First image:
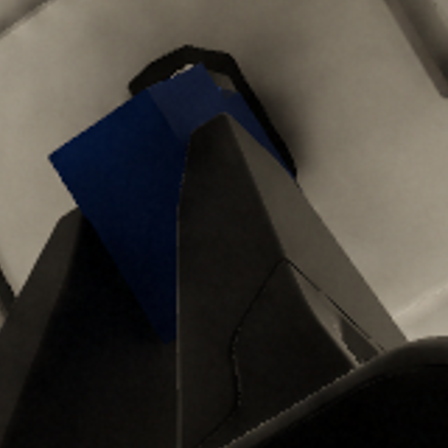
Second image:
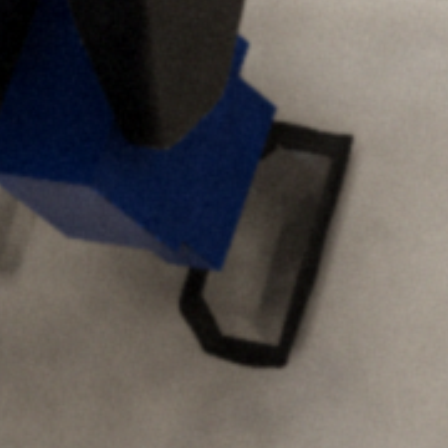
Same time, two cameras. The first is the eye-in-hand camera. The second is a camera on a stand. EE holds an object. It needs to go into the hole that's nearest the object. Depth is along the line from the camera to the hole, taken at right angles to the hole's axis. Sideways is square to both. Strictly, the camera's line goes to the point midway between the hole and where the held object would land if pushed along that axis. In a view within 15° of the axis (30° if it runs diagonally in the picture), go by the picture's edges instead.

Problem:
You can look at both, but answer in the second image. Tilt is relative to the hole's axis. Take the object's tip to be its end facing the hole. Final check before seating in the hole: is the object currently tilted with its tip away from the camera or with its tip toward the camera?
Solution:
It is tilted with its tip 5° toward the camera.
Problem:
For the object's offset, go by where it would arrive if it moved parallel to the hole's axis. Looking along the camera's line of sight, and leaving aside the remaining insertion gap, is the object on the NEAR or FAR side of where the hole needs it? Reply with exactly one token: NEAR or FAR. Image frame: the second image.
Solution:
FAR
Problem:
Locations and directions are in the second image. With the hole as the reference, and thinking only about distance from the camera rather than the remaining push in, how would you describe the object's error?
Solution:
Further from the camera than the target
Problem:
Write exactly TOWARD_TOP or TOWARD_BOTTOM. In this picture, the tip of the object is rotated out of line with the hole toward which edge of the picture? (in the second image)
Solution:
TOWARD_BOTTOM
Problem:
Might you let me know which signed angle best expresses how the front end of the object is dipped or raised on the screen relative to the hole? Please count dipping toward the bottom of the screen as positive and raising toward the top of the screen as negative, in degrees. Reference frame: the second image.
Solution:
+4°
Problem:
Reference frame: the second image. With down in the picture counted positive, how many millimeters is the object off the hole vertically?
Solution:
-2 mm
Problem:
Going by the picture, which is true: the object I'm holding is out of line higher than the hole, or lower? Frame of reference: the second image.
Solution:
higher
